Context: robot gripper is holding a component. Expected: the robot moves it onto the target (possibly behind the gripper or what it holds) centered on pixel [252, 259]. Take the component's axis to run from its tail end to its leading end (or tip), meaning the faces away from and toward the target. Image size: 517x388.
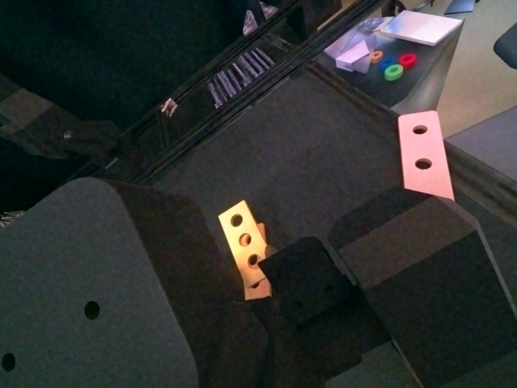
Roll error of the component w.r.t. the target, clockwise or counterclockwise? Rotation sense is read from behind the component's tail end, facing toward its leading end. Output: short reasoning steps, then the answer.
Across its leading end, its midline runs from [233, 249] to [261, 232]
Matched to the target, that would run from [231, 244] to [262, 237]
So it's rolled about 19° counterclockwise
So: Counterclockwise
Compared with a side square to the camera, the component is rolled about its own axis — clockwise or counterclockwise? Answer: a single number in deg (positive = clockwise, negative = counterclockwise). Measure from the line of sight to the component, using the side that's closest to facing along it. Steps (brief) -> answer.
Across its leading end, its midline runs from [233, 249] to [261, 232]
Square to the camera, that would run from [238, 256] to [254, 226]
So it's rolled about 34° clockwise
So: 34
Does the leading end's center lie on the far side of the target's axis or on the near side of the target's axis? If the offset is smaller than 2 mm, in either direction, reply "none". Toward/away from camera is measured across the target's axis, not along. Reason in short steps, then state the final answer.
Leading end at [246, 241], target at [252, 259]
Gap along the axis ≈ 30.4 mm
Pushed straight on, it lands at [261, 248]
Its miss has a component of 4.5 px to the near side
Scale that way ≈ 0.89 px/mm
Offset = 4.5 / 0.89 = 5.1 mm
So: Near side
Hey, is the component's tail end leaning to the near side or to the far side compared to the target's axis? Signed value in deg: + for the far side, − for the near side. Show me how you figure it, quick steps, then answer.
If it were straight, the component would be seen about 33° from end-on
It's seen about 27° from end-on
Its tail end leans 33 - 27 = 6° to the near side, so its leading end points to the far side
So: -6
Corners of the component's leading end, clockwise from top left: [220, 217], [245, 201], [279, 270], [248, 288]
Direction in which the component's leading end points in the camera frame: [0.35, 0.41, 0.84]
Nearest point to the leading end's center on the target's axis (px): [236, 252]
